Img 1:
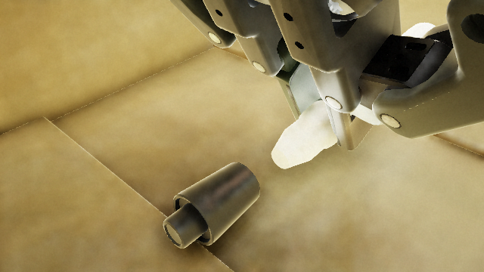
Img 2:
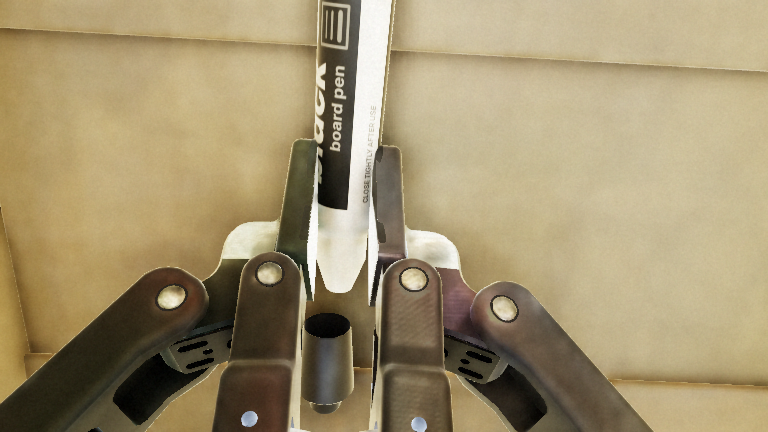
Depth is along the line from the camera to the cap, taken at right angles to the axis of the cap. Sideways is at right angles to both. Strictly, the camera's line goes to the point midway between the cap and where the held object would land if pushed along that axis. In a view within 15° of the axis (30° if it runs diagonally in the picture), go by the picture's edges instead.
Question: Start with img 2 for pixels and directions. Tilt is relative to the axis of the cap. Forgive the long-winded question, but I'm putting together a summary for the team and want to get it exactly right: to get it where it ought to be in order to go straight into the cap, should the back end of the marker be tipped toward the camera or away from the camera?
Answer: Away

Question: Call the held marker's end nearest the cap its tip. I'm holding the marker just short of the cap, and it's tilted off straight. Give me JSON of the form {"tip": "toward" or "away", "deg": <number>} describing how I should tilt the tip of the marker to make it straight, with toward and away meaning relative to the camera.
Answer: {"tip": "toward", "deg": 4}

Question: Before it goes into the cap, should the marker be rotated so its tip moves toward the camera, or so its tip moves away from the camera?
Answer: It should be rotated so its tip moves toward the camera.

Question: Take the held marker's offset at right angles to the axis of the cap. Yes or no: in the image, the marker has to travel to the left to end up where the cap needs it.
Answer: Yes

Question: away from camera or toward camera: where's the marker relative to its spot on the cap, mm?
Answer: toward camera, 2.1 mm

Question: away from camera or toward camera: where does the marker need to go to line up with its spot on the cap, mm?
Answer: away from camera, 2.1 mm

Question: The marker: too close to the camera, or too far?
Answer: Too close
